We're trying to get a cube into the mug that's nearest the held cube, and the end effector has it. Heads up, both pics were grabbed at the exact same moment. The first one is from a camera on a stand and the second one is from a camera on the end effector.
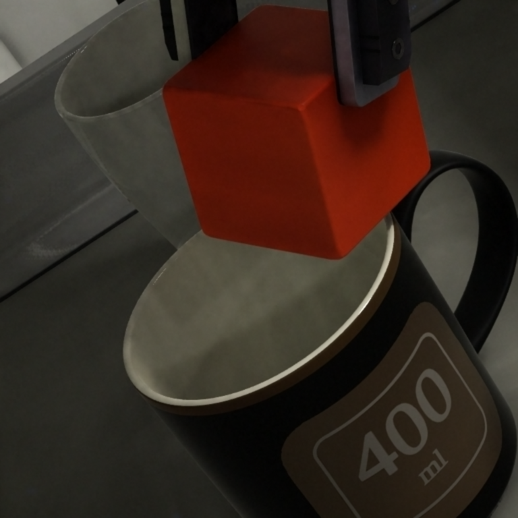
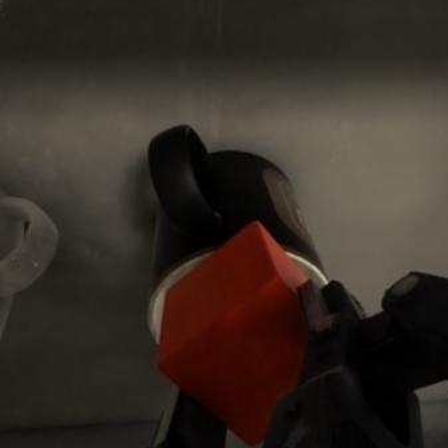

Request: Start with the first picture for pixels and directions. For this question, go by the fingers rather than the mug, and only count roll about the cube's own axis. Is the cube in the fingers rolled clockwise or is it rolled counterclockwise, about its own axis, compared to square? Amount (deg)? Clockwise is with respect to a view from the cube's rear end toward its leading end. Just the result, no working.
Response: 1.3° clockwise
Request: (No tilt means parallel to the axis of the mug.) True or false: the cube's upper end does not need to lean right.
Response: true
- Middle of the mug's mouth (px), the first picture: (254, 288)
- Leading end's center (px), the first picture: (318, 203)
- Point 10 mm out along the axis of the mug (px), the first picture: (238, 264)
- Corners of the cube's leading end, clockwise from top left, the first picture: (201, 237), (297, 148), (433, 169), (340, 264)
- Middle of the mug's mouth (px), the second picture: (241, 317)
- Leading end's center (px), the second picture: (246, 295)
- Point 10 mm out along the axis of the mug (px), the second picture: (243, 334)
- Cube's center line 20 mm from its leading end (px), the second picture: (253, 321)
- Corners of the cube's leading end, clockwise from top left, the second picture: (163, 290), (255, 217), (326, 299), (239, 362)
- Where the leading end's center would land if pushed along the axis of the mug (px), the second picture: (243, 274)
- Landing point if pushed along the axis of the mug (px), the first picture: (338, 234)
